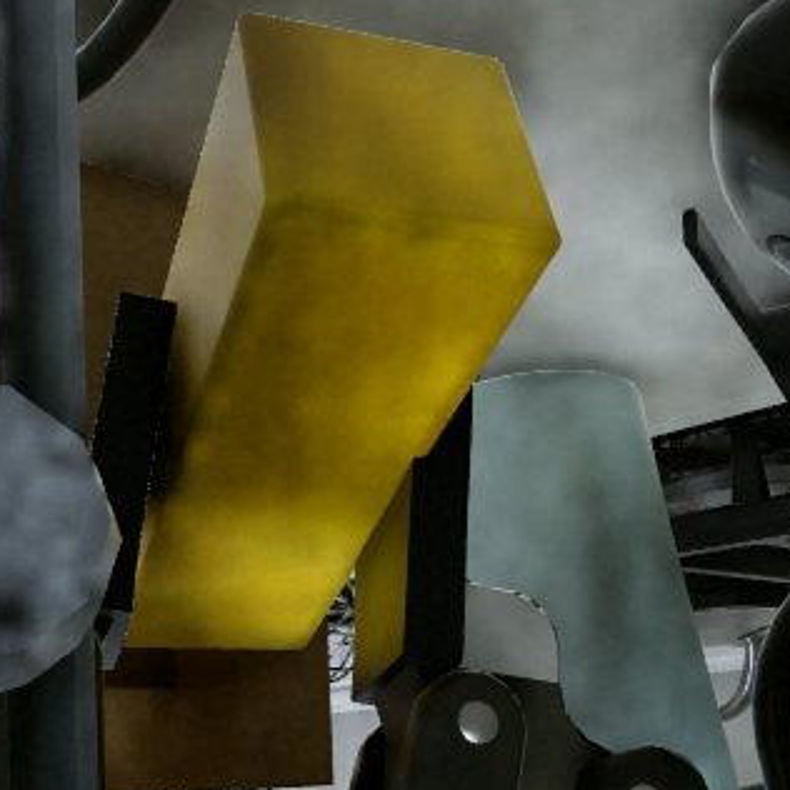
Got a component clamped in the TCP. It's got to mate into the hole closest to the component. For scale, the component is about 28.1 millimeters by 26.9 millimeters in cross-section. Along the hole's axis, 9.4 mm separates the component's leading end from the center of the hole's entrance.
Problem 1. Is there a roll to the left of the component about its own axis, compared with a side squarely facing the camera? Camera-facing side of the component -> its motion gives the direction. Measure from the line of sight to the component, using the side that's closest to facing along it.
no
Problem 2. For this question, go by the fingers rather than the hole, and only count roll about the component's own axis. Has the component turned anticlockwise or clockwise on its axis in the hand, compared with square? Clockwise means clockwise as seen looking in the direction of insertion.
anticlockwise
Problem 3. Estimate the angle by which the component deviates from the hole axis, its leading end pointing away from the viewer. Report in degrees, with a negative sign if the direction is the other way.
10
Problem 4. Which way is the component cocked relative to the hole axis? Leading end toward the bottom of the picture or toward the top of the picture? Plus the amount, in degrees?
down, 25°
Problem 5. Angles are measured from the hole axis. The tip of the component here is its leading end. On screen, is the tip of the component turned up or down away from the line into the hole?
down
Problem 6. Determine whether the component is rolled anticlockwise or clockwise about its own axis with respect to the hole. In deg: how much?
clockwise, 4°
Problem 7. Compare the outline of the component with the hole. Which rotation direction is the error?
Clockwise
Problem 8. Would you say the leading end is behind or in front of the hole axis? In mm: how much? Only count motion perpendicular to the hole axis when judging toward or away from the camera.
behind, 5 mm
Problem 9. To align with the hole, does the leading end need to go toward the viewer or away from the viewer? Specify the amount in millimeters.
toward, 5 mm
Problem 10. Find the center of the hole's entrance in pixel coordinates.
(151, 589)
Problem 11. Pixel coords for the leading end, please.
(205, 569)
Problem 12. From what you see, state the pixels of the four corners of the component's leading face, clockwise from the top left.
(107, 489), (284, 499), (306, 652), (115, 650)
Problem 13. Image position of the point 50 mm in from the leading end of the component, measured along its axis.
(299, 350)
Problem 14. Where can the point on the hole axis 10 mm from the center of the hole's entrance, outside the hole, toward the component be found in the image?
(183, 580)
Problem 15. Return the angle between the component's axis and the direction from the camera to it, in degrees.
33°
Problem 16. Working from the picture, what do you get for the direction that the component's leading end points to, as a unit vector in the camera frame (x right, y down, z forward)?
[-0.29, 0.54, 0.79]
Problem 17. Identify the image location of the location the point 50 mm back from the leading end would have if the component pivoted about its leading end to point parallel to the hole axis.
(428, 504)
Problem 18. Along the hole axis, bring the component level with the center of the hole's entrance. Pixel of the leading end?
(174, 578)
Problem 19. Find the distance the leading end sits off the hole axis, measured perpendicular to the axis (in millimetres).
5 mm
